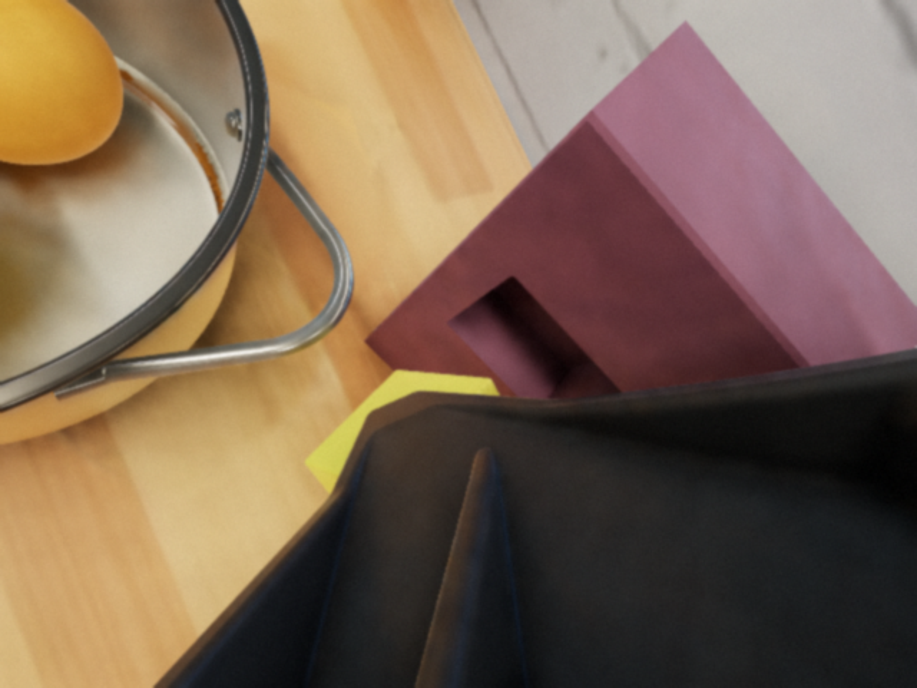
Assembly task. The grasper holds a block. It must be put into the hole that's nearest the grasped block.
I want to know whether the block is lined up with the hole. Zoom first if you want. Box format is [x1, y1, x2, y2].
[320, 210, 680, 570]
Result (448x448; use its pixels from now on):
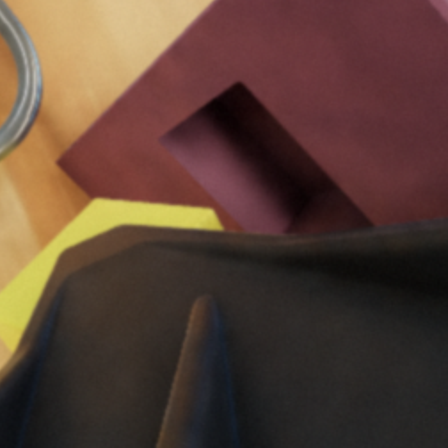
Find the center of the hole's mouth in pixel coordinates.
(256, 180)
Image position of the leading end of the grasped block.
(185, 266)
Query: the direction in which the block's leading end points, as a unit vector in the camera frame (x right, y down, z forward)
[0.58, -0.61, 0.54]
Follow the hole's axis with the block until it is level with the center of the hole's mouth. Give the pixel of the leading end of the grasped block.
(241, 196)
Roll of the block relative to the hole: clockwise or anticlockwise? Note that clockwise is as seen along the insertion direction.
clockwise
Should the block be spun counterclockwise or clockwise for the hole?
Counterclockwise
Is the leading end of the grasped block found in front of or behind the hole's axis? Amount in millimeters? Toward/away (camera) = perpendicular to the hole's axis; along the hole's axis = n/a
7.8 mm behind
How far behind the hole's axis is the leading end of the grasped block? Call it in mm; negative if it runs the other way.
+7.8
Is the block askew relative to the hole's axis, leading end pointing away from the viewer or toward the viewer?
away
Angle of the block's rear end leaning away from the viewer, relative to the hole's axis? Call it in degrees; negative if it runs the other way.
-5.8
